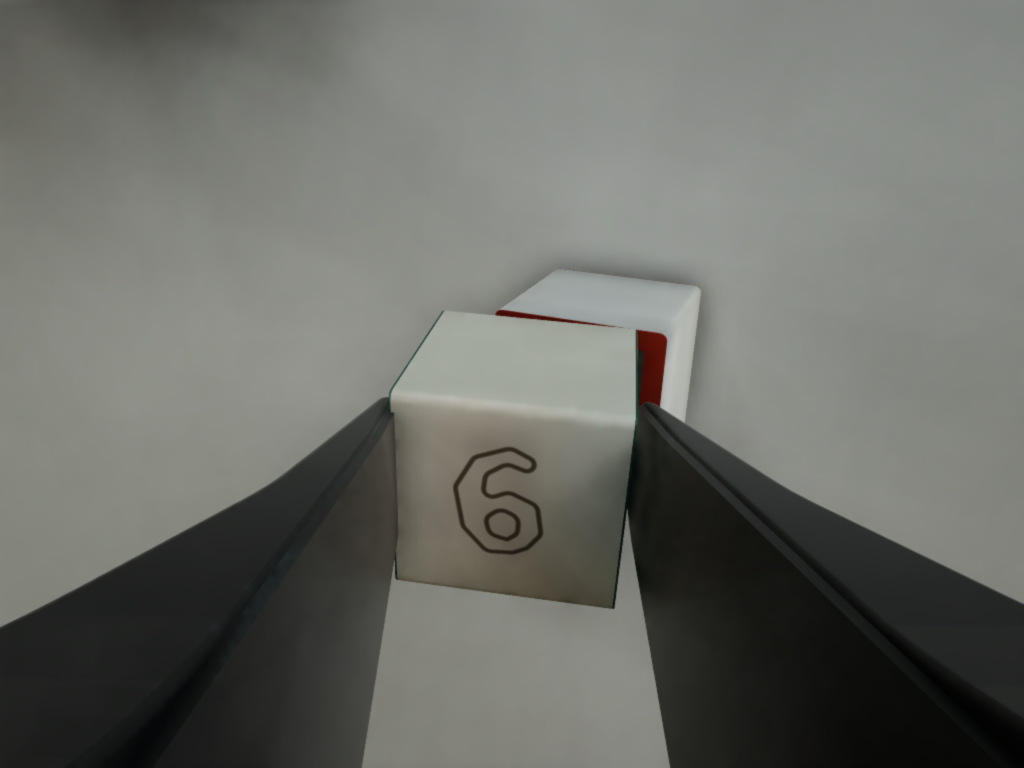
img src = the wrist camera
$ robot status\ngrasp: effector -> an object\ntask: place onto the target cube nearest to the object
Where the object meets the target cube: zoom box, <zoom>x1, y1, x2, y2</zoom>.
<zoom>360, 160, 760, 560</zoom>
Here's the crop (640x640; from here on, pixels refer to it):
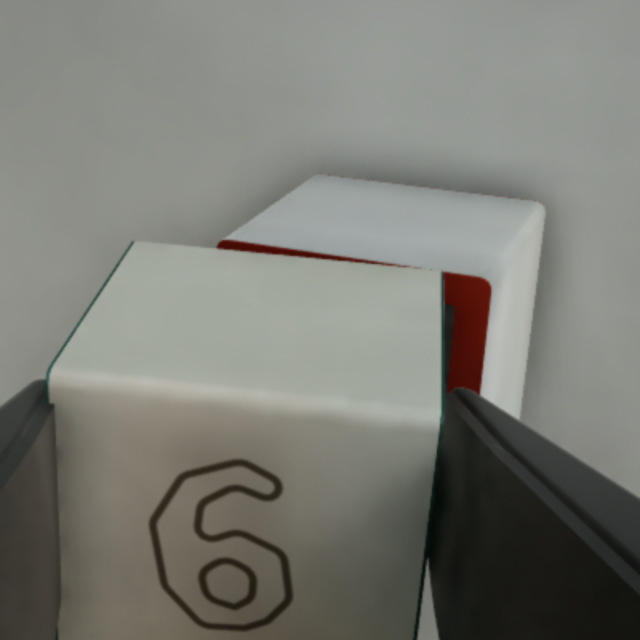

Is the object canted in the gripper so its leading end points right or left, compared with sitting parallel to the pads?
right

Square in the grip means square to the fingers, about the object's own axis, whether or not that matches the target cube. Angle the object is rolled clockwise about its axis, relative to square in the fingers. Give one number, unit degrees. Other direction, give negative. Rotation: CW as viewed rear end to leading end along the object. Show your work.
Across its leading end, its midline runs from (134, 372) to (429, 403)
Square in the fingers, that would run from (134, 372) to (429, 402)
So it's rolled about 0°
Answer: 0

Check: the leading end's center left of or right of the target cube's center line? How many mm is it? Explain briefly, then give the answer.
Leading end at (279, 387), target cube at (340, 389)
Gap along the axis ≈ 7.6 mm
Pushed straight on, it lands at (305, 361)
Its miss has a component of 36.1 px left
Scale that way ≈ 8.97 px/mm
Offset = 36.1 / 8.97 = 4.0 mm
Answer: 4.0 mm left

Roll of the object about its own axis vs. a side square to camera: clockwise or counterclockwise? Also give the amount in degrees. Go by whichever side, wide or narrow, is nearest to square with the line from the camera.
10° counterclockwise

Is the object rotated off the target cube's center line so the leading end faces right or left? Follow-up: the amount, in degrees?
14° left

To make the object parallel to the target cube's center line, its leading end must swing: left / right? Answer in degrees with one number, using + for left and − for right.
-14

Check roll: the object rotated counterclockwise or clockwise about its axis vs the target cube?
clockwise

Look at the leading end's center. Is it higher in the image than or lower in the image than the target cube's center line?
higher

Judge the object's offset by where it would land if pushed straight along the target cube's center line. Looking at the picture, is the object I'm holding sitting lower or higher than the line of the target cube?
higher

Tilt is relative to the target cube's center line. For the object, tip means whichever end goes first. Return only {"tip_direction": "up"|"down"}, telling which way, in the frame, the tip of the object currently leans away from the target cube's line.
{"tip_direction": "up"}

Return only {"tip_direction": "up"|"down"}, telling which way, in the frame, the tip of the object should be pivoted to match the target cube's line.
{"tip_direction": "down"}

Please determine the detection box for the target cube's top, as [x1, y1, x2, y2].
[210, 237, 493, 541]

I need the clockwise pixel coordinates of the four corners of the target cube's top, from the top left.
(213, 237), (493, 278), (465, 541), (210, 483)

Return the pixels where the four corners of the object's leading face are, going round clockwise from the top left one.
(134, 236), (446, 265), (414, 527), (134, 494)

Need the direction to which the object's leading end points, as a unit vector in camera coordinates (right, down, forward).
[0.15, -0.43, 0.89]

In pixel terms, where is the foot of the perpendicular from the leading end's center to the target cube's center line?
(316, 417)

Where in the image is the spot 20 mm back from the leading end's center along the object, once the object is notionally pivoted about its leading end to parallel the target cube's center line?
(198, 472)
